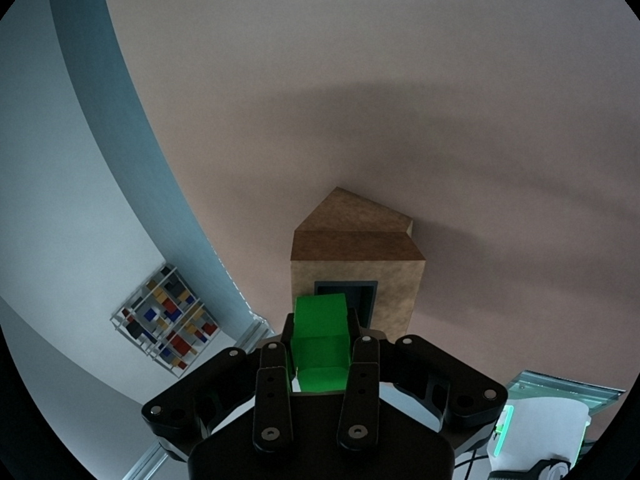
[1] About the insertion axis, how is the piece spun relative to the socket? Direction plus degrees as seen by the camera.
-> CCW 6.4°
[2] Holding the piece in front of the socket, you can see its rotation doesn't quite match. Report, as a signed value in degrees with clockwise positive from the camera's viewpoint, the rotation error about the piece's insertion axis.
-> -6.4 degrees
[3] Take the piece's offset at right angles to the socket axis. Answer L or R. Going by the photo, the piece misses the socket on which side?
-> L
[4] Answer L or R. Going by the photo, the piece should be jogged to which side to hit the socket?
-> R
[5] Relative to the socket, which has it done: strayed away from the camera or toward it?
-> away
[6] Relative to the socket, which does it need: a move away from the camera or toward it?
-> toward
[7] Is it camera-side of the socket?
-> No.
